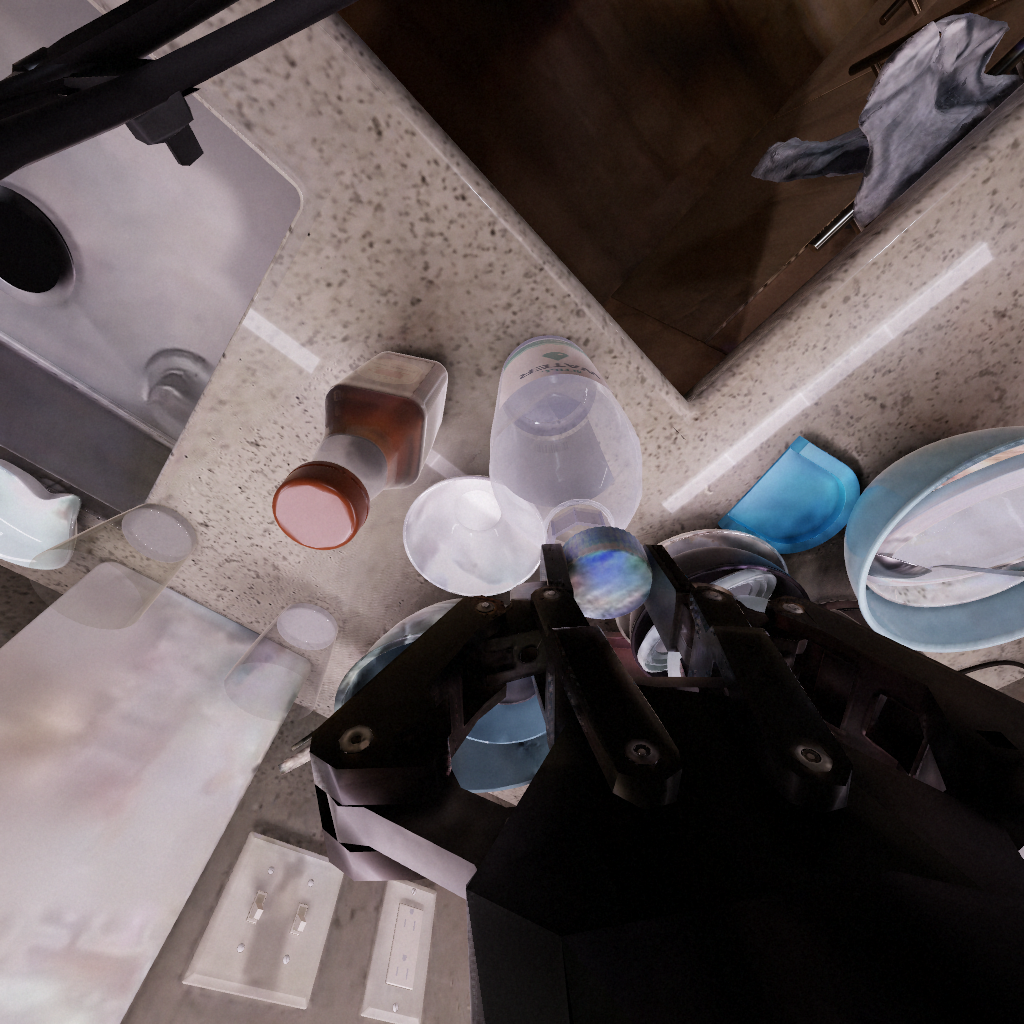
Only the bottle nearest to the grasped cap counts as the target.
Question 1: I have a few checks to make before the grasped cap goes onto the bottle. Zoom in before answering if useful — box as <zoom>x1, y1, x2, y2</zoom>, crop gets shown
<zoom>510, 470, 690, 650</zoom>
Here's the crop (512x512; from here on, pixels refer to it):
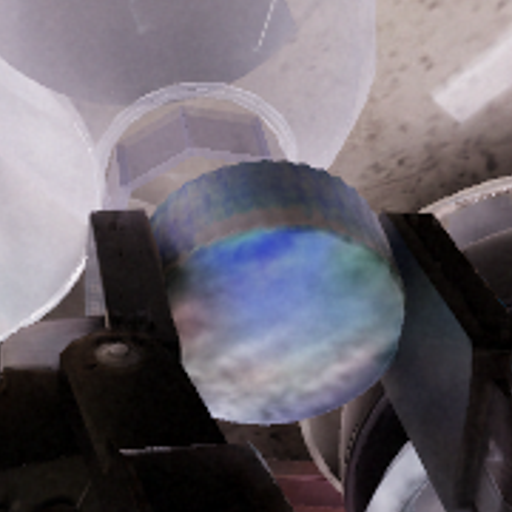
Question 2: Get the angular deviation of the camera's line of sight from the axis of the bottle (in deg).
36°
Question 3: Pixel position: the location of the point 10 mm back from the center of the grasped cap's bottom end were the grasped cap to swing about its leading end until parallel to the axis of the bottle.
(269, 309)
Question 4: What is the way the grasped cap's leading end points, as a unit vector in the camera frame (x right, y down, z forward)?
[0.01, -0.52, 0.85]
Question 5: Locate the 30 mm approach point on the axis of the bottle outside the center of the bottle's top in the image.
(241, 386)
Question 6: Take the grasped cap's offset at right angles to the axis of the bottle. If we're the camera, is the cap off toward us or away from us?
away from us
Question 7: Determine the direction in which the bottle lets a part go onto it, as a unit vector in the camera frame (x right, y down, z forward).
[0.01, -0.51, 0.86]
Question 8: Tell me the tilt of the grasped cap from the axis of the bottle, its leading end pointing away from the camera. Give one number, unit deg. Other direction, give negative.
-1
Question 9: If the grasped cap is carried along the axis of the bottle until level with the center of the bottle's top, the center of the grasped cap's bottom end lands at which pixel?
(252, 245)
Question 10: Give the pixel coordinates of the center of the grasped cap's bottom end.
(256, 261)
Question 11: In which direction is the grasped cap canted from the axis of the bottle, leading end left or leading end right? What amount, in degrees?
0°
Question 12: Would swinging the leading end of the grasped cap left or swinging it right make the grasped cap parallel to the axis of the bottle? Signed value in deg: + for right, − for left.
0
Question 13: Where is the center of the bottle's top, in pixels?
(207, 232)
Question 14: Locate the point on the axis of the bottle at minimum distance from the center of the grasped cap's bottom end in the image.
(211, 248)
